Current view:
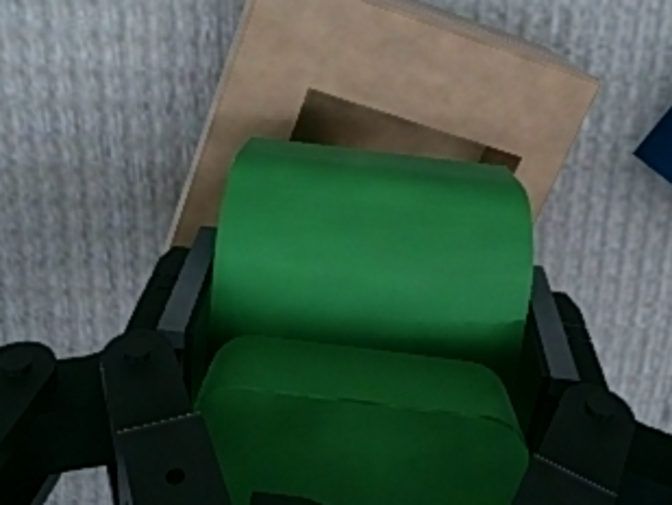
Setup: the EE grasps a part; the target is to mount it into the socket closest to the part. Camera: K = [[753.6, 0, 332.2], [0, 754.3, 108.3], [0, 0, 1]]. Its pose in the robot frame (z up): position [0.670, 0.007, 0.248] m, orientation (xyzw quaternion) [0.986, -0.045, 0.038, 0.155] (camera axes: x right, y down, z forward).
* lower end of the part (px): (363, 274)
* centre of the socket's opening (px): (376, 224)
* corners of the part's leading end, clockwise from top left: (249, 136), (507, 166), (471, 407), (226, 377)
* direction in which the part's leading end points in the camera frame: [0.04, -0.14, 0.99]
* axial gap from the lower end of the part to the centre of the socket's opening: 36.0 mm
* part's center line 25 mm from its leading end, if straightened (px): (377, 333)
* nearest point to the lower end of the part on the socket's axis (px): (397, 288)
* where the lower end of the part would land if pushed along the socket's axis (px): (347, 212)
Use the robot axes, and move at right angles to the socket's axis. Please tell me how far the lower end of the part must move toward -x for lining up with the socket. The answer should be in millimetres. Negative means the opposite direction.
-8.4
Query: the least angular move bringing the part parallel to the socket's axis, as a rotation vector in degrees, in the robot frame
[10, 6, 0]
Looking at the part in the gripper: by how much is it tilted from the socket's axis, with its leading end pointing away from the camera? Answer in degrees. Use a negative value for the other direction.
11.2
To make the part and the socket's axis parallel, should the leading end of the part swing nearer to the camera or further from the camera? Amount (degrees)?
11.2° nearer
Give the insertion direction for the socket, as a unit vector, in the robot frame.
[0.00, 0.00, -1.00]
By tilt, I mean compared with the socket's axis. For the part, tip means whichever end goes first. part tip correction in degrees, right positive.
-4.4
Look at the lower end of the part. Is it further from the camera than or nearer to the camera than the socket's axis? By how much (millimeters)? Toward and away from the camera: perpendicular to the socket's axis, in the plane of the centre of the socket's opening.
6.5 mm nearer
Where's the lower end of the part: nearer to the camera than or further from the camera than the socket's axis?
nearer
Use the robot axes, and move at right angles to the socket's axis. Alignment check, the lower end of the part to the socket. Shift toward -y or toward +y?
-y
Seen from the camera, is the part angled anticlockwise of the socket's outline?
Yes
